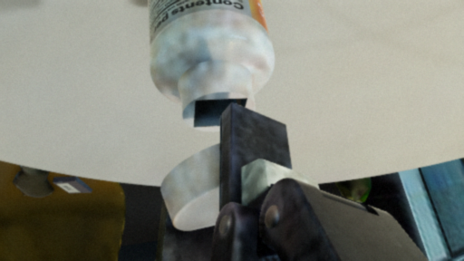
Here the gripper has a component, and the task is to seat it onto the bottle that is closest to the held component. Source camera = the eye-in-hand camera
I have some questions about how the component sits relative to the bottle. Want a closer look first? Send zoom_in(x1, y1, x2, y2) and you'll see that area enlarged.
zoom_in(110, 0, 360, 250)
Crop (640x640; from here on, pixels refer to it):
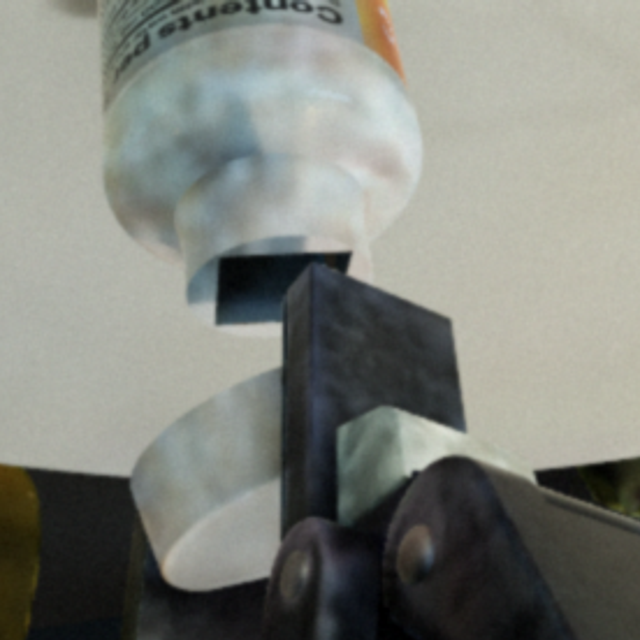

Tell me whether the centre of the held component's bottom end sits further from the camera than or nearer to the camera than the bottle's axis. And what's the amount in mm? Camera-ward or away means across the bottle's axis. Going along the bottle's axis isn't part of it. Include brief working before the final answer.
Leading end at [269, 436], bottle at [280, 290]
Gap along the axis ≈ 32.7 mm
Pushed straight on, it lands at [245, 238]
Its miss has a component of 55.9 px nearer to the camera
Scale that way ≈ 3.5 px/mm
Offset = 55.9 / 3.5 = 16.0 mm
=> Nearer, 16.0 mm

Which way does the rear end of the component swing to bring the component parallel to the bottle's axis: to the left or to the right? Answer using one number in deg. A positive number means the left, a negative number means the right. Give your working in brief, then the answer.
Leading end at [269, 436]
10 mm back along its center line: [299, 502]
If it were straight, that would be at [278, 507]
The difference has a component of 21.0 px to the right
At about 7.68 px/mm, that's 21.0 / 7.68 = 2.7 mm
Its rear end leans asin(2.7 / 10) = 16° that way, so its leading end points to the left
=> +16

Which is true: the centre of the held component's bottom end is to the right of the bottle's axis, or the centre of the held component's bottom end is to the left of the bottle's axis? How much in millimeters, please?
Left, 4.4 mm

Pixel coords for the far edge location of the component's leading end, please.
[277, 486]

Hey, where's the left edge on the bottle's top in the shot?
[185, 302]

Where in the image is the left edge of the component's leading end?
[132, 493]

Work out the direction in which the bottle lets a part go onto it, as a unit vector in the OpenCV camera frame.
[-0.13, -0.86, 0.49]

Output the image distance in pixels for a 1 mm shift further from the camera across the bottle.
3.2

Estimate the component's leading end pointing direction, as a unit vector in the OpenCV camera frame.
[-0.40, -0.81, 0.44]

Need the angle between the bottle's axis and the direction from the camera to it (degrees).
58°

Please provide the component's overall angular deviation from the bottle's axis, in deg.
16°
